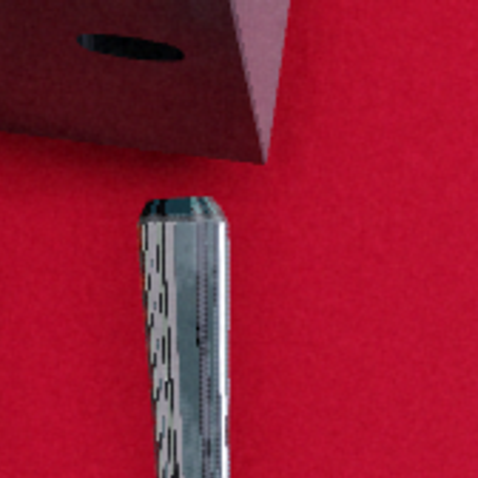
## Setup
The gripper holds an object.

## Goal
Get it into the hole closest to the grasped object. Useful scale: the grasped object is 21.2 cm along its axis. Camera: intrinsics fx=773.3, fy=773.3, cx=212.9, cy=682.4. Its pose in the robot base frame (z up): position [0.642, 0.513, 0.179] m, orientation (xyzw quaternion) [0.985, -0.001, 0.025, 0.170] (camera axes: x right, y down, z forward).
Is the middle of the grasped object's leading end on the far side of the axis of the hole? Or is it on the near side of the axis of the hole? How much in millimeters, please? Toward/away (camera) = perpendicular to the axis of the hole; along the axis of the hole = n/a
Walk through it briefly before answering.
Leading end at [181, 199], hole at [130, 48]
Gap along the axis ≈ 12.5 mm
Pushed straight in, it lands at [196, 67]
Its miss has a component of 5.4 px to the far side
Scale that way ≈ 3.9 px/mm
Offset = 5.4 / 3.9 = 1.4 mm
Answer: far side, 1.4 mm
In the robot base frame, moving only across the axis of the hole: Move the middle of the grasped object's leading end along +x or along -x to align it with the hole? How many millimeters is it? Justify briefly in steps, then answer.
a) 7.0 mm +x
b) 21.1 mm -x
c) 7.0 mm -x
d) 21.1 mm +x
Move right ≈ -7.1 mm, along [0.99, -0.14, -0.05]
Move to the far side ≈ -1.4 mm, along [-0.05, 0.01, -1.00]
x: -7.1 × 0.99 + -1.4 × -0.05 = -7.0 mm
Answer: c
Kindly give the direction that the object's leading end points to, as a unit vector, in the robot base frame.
[-0.03, 1.00, 0.06]
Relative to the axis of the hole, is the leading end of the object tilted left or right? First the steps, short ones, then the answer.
Leading end at [181, 199]
20 mm back along its center line: [187, 388]
If it were straight, that would be at [160, 386]
The difference has a component of 27.6 px right
At about 8.19 px/mm, that's 27.6 / 8.19 = 3.4 mm
Its tail end leans asin(3.4 / 20) = 10° that way, so its leading end points left
Answer: left
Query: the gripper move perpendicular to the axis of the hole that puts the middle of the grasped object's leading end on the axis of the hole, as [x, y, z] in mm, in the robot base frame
[-7.0, 1.0, 1.8]
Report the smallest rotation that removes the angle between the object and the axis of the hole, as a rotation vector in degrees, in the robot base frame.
[-4, 0, -10]
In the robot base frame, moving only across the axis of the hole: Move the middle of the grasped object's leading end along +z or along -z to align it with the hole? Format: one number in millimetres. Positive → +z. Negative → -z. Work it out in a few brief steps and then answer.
Move right ≈ -7.1 mm, along [0.99, -0.14, -0.05]
Move to the far side ≈ -1.4 mm, along [-0.05, 0.01, -1.00]
z: -7.1 × -0.05 + -1.4 × -1.0 = 1.8 mm
Answer: 1.8
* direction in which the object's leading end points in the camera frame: [-0.02, -0.92, -0.39]
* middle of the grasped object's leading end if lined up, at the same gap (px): [118, 184]
